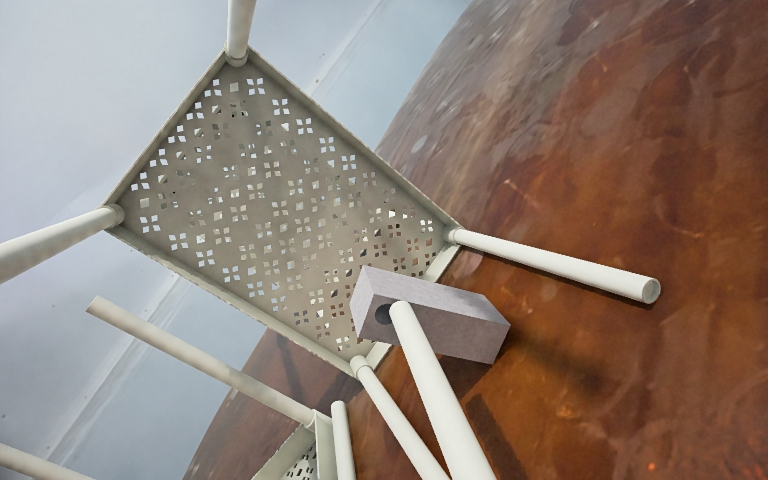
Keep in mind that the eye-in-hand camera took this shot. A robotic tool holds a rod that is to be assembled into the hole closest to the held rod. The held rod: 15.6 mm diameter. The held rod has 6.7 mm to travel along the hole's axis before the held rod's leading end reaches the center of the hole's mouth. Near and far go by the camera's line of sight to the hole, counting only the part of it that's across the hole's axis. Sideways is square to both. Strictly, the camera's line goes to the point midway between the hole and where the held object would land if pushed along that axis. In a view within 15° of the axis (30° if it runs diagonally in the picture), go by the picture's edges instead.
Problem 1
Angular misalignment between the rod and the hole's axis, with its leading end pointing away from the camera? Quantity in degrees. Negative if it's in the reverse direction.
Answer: 1

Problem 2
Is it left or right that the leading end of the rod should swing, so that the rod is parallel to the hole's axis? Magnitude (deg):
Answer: left, 1°

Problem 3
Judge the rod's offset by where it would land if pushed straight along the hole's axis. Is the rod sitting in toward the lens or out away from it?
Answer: in

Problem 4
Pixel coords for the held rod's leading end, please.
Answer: (400, 310)

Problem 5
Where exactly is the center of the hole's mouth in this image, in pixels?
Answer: (386, 314)

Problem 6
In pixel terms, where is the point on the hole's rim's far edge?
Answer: (390, 323)

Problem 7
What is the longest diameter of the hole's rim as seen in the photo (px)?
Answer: 24 px

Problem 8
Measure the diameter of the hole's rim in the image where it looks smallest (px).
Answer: 21 px

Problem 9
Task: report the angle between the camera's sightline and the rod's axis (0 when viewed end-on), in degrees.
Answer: 30°

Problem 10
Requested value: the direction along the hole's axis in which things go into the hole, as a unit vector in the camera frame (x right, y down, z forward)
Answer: [-0.19, -0.33, 0.93]

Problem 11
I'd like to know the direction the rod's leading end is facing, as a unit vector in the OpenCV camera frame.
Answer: [-0.17, -0.32, 0.93]

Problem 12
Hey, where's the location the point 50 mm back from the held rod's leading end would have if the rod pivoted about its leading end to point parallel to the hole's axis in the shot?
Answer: (419, 352)

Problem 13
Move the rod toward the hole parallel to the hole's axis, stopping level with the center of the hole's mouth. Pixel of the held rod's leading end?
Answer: (398, 306)

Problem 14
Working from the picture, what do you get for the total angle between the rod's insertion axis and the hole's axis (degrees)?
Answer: 1°
